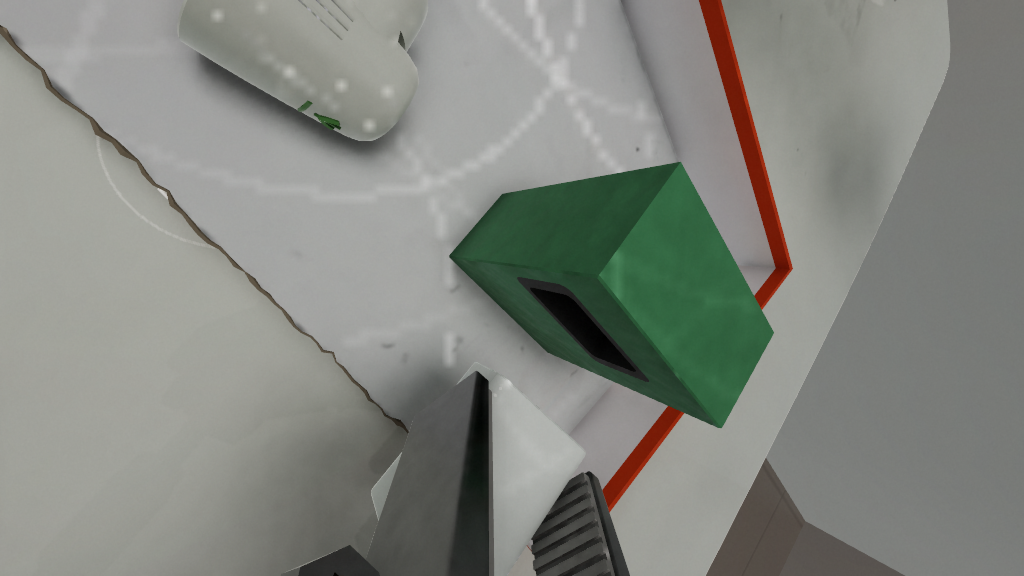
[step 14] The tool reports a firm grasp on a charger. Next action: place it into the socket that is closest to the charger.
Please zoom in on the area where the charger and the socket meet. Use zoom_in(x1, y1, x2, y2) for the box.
zoom_in(400, 200, 660, 460)
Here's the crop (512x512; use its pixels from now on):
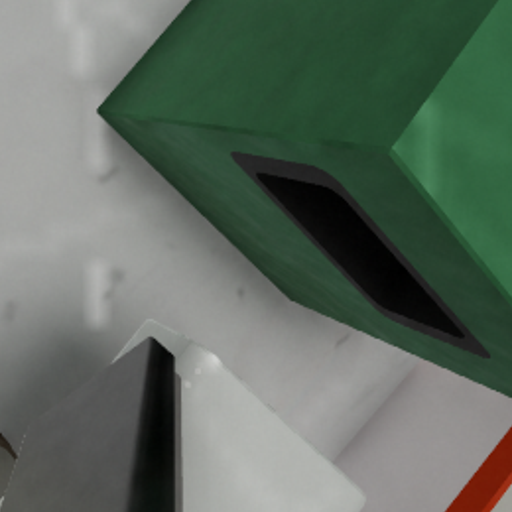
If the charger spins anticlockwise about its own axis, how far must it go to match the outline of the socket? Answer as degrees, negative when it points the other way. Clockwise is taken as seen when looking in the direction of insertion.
-6
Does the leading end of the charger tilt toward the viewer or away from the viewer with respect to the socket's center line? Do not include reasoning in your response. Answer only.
away
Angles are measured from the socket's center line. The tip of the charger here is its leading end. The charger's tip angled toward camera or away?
away
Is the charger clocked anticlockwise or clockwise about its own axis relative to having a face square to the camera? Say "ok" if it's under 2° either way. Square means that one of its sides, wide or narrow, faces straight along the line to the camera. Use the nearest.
clockwise
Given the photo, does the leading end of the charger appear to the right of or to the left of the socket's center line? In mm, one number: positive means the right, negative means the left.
0.3
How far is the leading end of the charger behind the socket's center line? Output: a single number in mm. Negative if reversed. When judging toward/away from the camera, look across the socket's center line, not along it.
-1.6
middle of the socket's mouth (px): (360,256)
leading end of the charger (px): (257,405)
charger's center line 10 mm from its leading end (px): (219,457)
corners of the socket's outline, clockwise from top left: (250,170), (334,188), (471,342), (379,306)
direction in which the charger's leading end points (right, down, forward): [0.61, -0.74, 0.29]
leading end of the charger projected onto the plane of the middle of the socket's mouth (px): (363,255)
